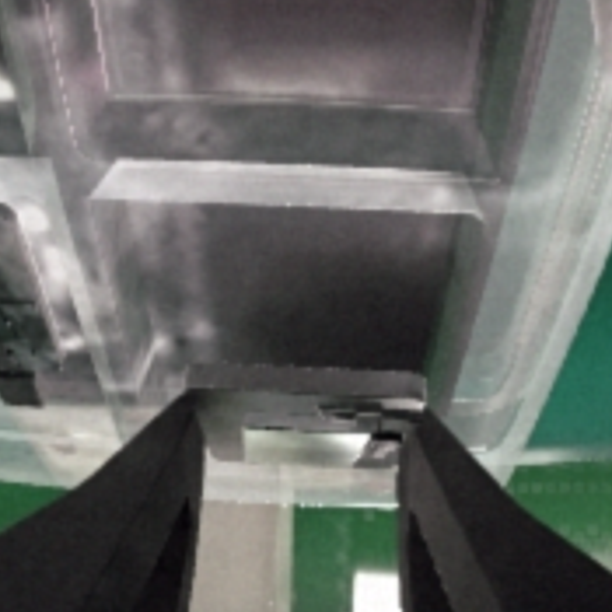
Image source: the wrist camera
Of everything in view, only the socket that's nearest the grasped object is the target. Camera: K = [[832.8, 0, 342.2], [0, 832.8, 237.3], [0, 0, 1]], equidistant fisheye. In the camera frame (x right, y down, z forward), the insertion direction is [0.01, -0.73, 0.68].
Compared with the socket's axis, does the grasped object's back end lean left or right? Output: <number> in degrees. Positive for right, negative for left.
0

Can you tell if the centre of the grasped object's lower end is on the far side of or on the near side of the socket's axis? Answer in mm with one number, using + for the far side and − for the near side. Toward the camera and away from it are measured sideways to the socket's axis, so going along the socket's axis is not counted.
1.9

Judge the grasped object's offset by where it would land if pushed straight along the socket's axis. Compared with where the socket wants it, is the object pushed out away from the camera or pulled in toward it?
Pushed out

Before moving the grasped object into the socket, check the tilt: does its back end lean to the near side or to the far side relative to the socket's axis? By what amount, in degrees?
far side, 14°

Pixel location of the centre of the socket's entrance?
(288, 370)

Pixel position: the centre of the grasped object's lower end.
(304, 413)

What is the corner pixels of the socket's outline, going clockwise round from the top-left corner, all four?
(91, 200), (490, 217), (419, 476), (157, 465)

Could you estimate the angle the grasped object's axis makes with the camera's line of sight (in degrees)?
73°

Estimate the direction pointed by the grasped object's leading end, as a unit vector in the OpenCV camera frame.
[0.03, -0.88, 0.48]

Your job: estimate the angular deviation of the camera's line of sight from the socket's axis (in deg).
56°

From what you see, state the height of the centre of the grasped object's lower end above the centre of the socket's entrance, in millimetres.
5.7 mm

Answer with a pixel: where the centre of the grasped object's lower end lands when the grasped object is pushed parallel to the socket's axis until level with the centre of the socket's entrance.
(305, 378)

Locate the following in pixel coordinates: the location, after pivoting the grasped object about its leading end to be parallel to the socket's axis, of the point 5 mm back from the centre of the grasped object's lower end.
(303, 444)
